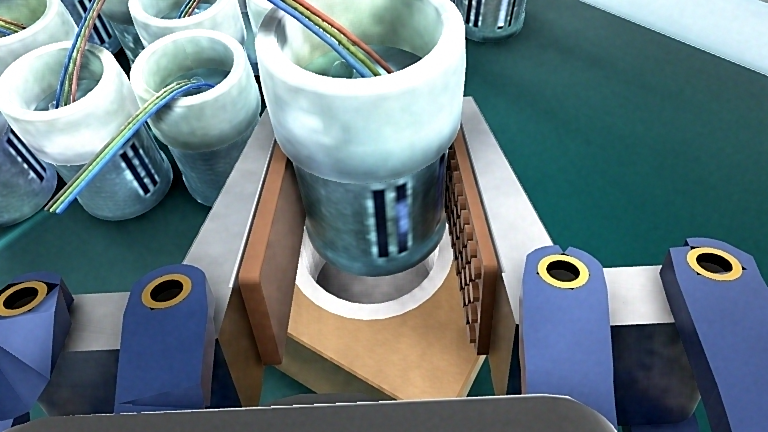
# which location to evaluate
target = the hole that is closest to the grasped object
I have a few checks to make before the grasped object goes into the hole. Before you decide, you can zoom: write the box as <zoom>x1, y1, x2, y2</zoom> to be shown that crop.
<zoom>170, 0, 590, 420</zoom>
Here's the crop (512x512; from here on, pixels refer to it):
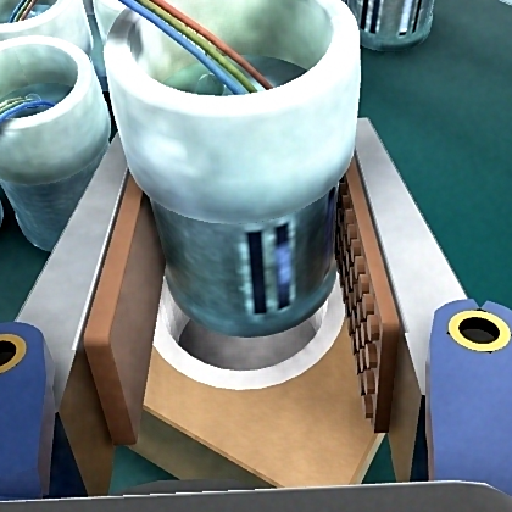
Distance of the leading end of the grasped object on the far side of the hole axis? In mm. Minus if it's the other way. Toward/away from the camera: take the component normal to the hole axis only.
0
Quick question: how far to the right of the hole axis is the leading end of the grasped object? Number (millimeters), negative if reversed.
2
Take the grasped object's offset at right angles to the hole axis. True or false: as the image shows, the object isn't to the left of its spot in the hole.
True
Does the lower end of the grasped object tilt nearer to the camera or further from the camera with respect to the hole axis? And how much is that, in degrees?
4.0 deg nearer
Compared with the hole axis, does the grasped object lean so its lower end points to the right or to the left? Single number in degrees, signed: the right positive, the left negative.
1.3
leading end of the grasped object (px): (251, 266)
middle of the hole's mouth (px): (243, 293)
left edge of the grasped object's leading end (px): (166, 272)
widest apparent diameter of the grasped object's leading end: 171 px
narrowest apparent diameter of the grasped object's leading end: 134 px
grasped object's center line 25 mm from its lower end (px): (243, 175)
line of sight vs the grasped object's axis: 37.9 deg
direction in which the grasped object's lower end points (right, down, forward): [0.04, 0.62, 0.79]
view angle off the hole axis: 31.5 deg
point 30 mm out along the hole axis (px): (237, 203)
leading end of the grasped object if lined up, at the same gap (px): (242, 268)
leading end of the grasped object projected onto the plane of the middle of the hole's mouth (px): (252, 291)
